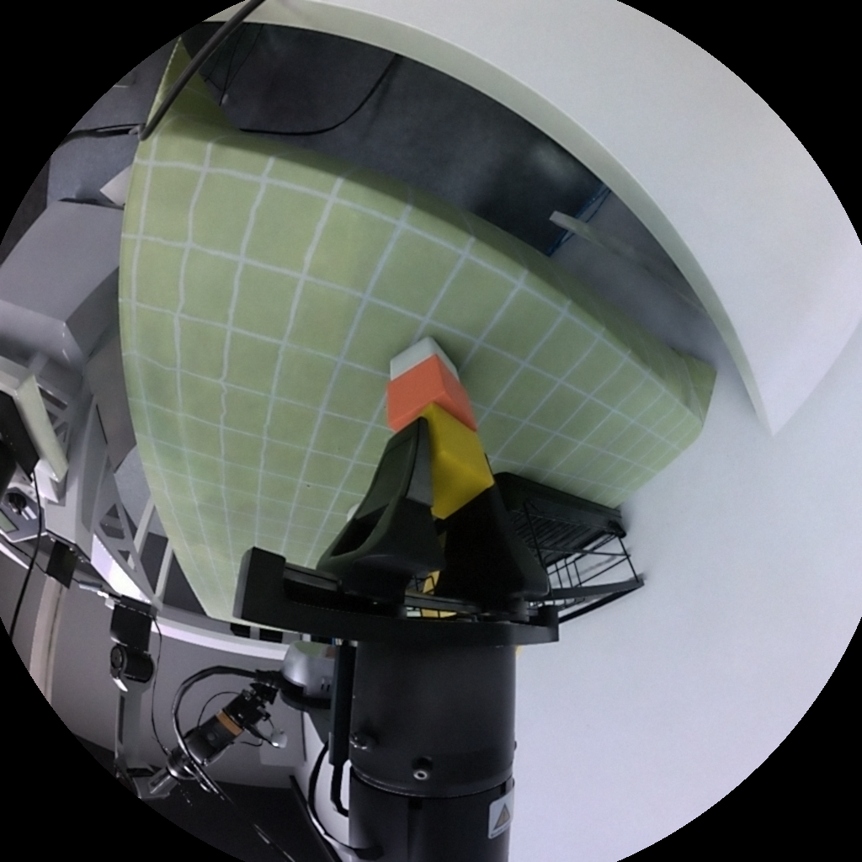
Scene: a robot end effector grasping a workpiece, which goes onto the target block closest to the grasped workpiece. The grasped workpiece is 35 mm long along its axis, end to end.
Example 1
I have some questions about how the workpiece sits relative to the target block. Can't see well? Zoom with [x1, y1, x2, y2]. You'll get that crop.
[370, 380, 530, 540]
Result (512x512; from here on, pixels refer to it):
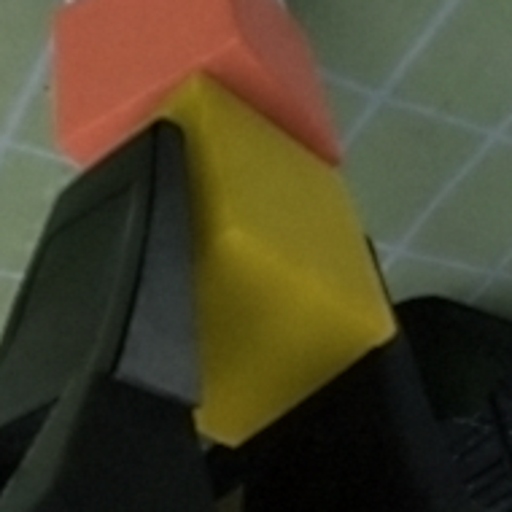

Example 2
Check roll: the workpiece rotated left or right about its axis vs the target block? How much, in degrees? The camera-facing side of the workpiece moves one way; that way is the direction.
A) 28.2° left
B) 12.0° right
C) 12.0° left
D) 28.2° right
C

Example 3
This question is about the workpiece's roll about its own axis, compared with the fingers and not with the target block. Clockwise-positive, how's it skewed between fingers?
+4.8°

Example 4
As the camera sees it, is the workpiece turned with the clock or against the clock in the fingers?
with

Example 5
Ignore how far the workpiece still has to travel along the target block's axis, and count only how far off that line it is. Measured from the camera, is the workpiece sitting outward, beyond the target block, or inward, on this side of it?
Outward

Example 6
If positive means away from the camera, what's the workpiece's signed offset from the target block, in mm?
+3.8 mm

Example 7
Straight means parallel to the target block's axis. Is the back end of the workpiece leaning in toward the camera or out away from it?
toward

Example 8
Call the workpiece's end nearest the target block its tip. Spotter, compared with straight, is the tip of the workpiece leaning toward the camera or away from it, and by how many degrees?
Away from the camera, 6.0°

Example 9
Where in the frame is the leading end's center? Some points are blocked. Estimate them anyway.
(201, 189)

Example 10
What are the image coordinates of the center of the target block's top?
(205, 157)

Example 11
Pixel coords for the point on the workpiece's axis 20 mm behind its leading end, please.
(218, 276)

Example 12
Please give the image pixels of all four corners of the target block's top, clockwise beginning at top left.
(51, 148), (241, 37), (348, 165), (175, 255)

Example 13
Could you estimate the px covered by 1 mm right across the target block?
6.2

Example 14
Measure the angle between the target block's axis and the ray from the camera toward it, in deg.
45.8

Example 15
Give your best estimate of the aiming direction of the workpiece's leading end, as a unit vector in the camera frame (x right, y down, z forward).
[-0.13, -0.63, 0.76]

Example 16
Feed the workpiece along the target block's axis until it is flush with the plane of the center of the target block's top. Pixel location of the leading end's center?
(198, 174)

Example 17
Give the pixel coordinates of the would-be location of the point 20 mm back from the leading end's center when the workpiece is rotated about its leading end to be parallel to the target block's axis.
(217, 286)

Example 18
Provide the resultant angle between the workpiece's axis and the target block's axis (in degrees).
6.1
